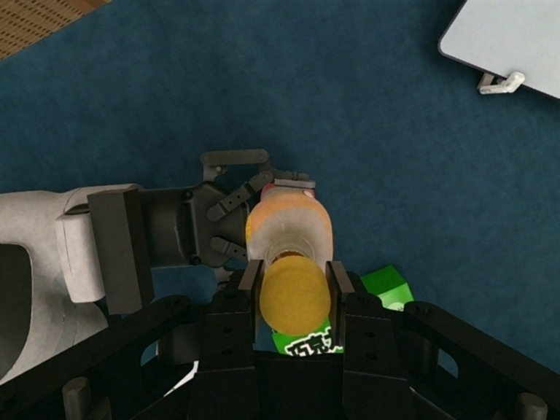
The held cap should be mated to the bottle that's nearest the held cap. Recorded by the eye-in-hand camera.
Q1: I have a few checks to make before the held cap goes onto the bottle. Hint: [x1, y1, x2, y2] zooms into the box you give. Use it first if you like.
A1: [240, 230, 370, 360]
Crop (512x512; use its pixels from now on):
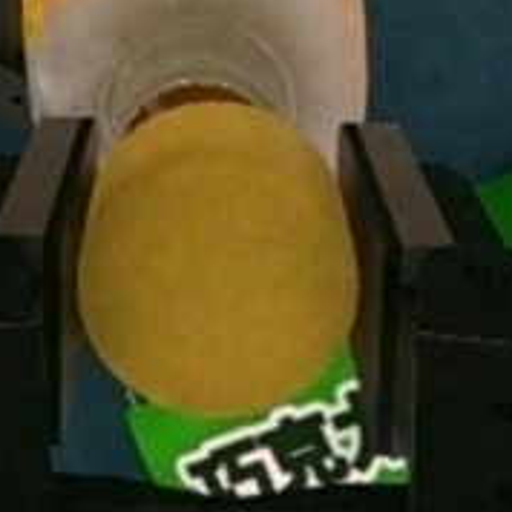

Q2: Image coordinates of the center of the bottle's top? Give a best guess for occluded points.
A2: (199, 161)

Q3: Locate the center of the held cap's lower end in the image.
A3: (216, 222)

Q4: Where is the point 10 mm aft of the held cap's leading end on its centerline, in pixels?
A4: (216, 258)

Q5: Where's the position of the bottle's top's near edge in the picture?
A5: (194, 73)

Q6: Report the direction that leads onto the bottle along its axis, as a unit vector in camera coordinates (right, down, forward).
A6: [0.01, -0.20, 0.98]

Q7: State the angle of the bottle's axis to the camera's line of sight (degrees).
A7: 22

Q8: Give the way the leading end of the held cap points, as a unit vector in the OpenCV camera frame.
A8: [0.04, -0.18, 0.98]

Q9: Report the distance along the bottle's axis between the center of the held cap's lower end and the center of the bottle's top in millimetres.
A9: 25 mm

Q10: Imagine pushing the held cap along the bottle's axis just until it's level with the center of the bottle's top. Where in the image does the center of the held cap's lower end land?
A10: (210, 144)

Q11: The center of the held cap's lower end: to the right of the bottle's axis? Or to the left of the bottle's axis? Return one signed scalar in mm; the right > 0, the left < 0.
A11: 2

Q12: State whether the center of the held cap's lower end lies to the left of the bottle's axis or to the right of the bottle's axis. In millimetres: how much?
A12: 2 mm right

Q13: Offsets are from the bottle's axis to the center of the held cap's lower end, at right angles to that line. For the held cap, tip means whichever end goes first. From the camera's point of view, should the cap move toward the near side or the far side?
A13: Toward the far side.

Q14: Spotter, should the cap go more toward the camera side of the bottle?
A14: No
